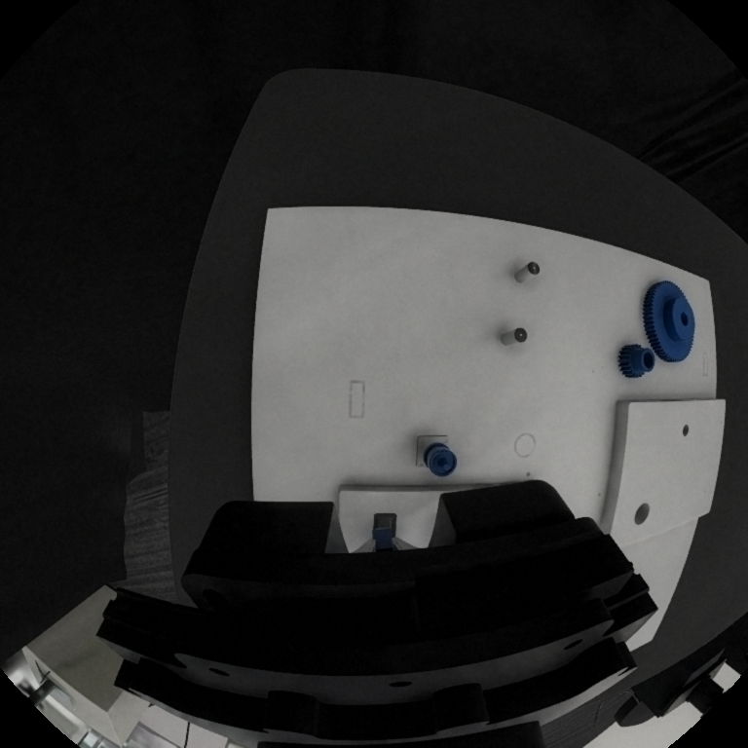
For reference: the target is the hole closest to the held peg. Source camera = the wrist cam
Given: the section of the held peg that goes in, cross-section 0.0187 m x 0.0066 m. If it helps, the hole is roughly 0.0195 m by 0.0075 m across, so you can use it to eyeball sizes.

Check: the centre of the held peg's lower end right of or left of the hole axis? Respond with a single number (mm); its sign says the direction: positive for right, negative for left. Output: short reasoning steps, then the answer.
Leading end at (383, 543), hole at (384, 533)
Gap along the axis ≈ 4.0 mm
Pushed straight in, it lands at (383, 540)
Its miss has a component of 2.4 px left
Scale that way ≈ 1.82 px/mm
Offset = 2.4 / 1.82 = 1.3 mm
Answer: -1.3
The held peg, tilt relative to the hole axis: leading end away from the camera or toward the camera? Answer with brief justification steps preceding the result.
If it were straight, the held peg would be seen about 29° from end-on
It's seen about 15° from end-on
Its tail end leans 29 - 15 = 14° toward the camera, so its leading end points away from the camera
Answer: Away
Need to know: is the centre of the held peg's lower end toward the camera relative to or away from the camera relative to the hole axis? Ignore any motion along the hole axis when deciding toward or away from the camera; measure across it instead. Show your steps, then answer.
Leading end at (383, 543), hole at (384, 533)
Gap along the axis ≈ 4.0 mm
Pushed straight in, it lands at (383, 540)
Its miss has a component of 6.9 px away from the camera
Scale that way ≈ 1.55 px/mm
Offset = 6.9 / 1.55 = 4.5 mm
Answer: Away
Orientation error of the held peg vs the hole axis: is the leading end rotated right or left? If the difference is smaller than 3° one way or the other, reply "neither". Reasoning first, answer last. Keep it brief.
Leading end at (383, 543)
10 mm back along its center line: (383, 548)
If it were straight, that would be at (384, 552)
The difference has a component of 0.1 px left
At about 1.96 px/mm, that's 0.1 / 1.96 = 0.1 mm
Its tail end leans asin(0.1 / 10) = 1° that way, so its leading end points right
Answer: neither
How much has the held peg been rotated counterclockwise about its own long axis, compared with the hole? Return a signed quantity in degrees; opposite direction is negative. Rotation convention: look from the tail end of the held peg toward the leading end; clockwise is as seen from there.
+8
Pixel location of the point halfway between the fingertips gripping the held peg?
(382, 544)
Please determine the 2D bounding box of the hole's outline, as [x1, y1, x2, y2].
[377, 517, 392, 548]
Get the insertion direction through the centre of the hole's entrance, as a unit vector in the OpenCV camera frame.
[-0.03, 0.02, 1.00]
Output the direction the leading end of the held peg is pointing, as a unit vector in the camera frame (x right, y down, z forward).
[0.00, 0.25, 0.97]
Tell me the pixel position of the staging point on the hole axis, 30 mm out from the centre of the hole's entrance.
(388, 560)
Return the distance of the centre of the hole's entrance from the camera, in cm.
18.6 cm
